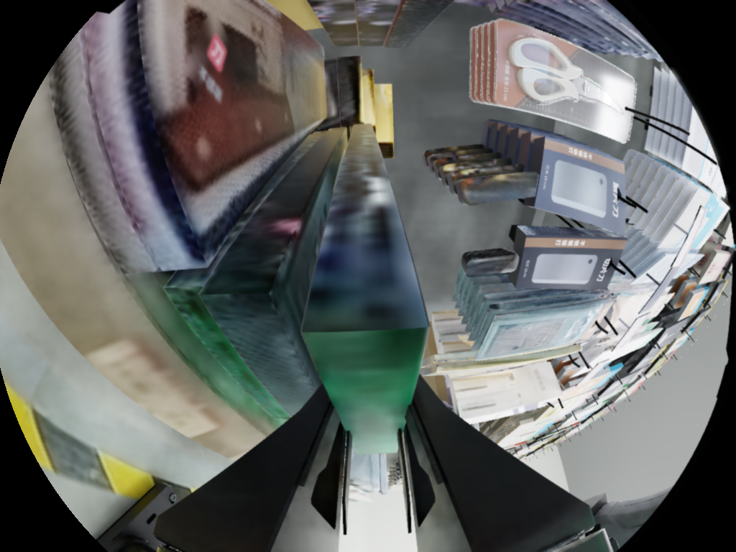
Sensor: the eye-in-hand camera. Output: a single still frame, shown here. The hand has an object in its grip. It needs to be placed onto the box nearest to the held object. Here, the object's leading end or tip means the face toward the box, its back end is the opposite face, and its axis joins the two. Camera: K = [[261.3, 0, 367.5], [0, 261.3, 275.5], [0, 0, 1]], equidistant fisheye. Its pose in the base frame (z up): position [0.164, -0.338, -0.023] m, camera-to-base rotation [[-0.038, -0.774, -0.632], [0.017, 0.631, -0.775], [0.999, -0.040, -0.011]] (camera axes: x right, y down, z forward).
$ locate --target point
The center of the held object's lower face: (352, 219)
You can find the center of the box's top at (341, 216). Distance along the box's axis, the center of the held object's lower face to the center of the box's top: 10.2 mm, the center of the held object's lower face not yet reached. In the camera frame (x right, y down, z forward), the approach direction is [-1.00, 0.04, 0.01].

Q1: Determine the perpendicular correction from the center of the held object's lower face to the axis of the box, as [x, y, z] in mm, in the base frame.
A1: [-4.5, -15.5, 0.0]
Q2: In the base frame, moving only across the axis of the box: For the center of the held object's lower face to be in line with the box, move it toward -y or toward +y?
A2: -y
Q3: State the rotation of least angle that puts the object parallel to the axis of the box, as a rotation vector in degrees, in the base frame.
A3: [0, -1, 0]
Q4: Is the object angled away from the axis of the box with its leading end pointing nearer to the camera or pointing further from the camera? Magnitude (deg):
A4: 0°
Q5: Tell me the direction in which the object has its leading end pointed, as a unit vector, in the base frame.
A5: [-0.01, 0.00, -1.00]
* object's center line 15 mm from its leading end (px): (372, 218)
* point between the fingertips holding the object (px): (371, 377)
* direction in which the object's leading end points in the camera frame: [-1.00, 0.05, 0.01]
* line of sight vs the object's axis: 86°
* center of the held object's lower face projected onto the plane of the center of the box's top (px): (339, 220)
